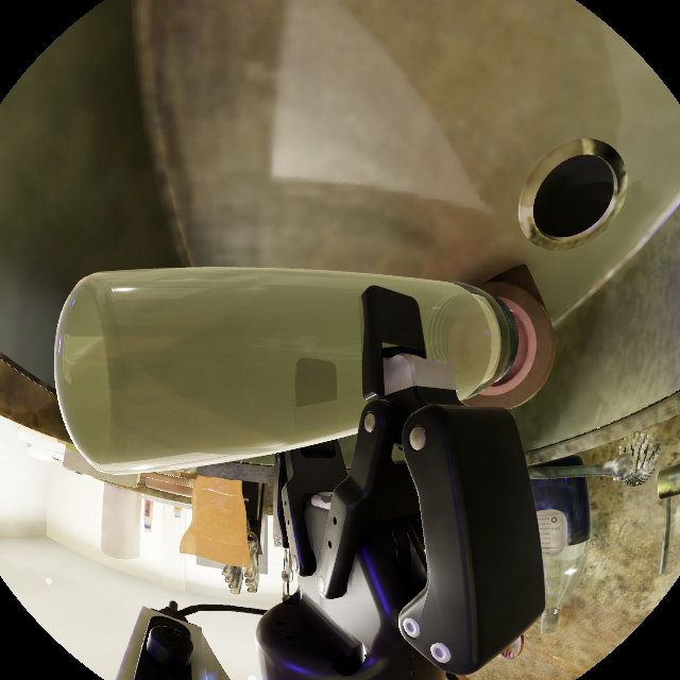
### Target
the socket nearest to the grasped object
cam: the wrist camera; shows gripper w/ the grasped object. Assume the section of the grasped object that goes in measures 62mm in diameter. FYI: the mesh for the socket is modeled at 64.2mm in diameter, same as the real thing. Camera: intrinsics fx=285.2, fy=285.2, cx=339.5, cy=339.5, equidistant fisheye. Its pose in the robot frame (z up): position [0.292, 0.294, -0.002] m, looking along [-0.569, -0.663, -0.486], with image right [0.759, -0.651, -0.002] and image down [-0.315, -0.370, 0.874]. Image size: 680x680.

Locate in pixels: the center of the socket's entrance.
(489, 345)
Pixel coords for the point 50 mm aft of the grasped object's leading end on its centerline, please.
(428, 343)
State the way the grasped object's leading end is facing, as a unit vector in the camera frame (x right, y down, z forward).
[0.86, -0.06, 0.50]
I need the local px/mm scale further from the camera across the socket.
1.1
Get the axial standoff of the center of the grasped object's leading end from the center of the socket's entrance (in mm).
36.9 mm
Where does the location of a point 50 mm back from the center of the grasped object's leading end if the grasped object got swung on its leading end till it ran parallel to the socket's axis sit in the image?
(438, 326)
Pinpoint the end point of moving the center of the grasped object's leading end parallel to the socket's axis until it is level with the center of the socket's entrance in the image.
(496, 344)
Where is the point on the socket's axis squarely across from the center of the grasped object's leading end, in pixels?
(469, 339)
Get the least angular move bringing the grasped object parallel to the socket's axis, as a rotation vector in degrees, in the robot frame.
[-7, 1, -11]
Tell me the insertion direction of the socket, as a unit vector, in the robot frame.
[0.21, -0.96, -0.20]
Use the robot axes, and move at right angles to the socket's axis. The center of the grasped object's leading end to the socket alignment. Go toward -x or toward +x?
-x
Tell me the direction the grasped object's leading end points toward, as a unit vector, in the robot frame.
[0.39, -0.87, -0.30]
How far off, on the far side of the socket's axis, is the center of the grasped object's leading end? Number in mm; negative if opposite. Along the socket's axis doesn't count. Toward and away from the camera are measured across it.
-5.5
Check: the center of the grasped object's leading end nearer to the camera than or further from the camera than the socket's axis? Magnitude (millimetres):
nearer, 5.5 mm
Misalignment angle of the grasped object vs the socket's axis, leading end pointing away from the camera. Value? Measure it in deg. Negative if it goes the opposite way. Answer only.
-5
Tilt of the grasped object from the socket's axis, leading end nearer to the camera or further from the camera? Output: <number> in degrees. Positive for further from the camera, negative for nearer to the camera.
-5
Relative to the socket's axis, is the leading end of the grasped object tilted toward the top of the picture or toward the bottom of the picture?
up
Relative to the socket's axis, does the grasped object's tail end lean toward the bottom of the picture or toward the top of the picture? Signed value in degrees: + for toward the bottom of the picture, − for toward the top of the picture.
12
